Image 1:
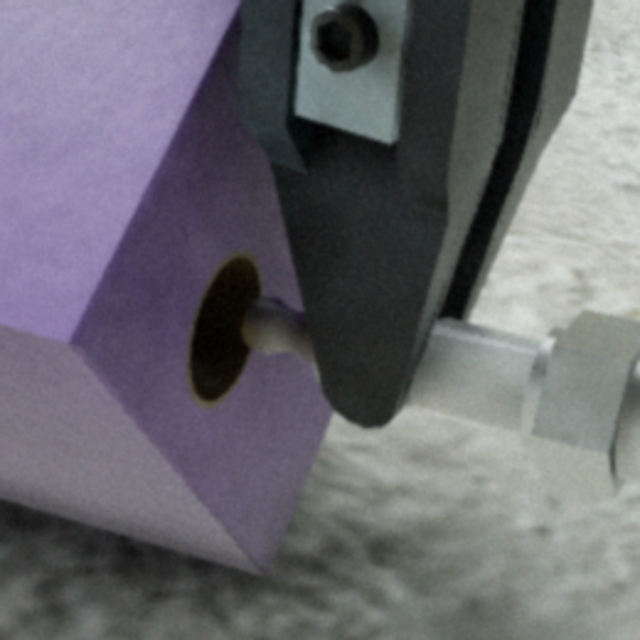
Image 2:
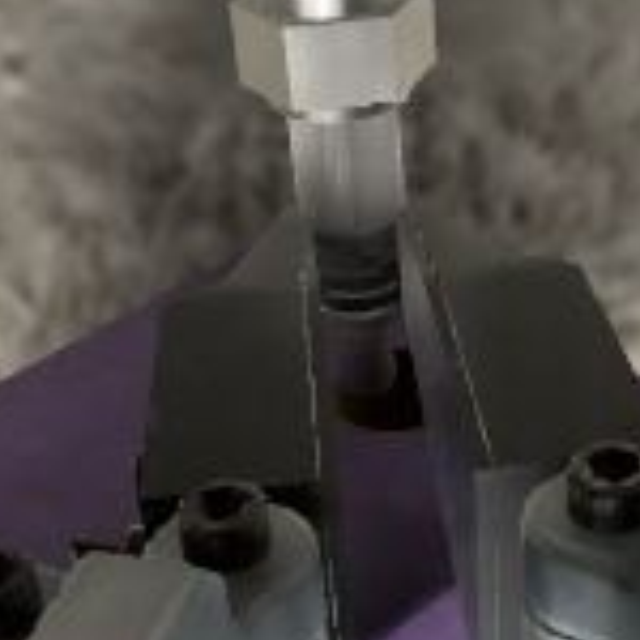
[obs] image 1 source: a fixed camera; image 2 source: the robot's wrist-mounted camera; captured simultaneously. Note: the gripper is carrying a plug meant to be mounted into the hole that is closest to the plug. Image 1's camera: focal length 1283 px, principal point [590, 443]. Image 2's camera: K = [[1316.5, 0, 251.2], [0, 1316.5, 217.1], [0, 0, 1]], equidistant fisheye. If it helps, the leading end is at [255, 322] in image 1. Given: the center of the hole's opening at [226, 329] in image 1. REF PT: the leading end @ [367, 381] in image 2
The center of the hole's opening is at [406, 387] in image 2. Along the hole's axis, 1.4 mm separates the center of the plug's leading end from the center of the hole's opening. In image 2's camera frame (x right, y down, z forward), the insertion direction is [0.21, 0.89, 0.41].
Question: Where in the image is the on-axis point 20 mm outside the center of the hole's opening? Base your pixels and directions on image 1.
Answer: [402, 377]

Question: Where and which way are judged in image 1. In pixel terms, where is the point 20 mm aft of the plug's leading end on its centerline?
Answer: [421, 361]

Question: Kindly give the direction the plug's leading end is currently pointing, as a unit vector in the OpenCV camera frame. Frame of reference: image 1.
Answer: [-0.94, -0.23, 0.23]

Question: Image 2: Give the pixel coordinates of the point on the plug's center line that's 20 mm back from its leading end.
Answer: [352, 219]

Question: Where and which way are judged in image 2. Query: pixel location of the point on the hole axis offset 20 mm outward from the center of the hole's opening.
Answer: [375, 221]

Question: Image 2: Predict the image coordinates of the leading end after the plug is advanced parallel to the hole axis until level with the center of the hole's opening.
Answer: [369, 392]

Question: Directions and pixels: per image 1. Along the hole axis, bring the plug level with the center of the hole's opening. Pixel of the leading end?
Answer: [243, 318]

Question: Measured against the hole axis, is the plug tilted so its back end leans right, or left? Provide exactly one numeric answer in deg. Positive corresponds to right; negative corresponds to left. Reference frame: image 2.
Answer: 5

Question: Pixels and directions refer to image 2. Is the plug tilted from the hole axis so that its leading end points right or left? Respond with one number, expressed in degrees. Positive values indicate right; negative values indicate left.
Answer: -5

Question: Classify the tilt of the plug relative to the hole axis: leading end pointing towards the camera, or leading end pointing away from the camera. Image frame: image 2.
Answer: away

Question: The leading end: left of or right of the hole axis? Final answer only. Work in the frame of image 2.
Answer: left

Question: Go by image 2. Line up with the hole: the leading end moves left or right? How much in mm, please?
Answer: 4 mm right

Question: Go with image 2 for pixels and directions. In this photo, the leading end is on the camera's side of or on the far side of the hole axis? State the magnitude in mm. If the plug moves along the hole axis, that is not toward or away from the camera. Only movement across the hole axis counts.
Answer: 0 mm

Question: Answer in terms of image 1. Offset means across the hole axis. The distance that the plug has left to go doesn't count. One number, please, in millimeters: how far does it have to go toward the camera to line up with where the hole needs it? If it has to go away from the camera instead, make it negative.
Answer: +4 mm

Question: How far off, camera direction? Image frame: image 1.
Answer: 4 mm too far from the camera.
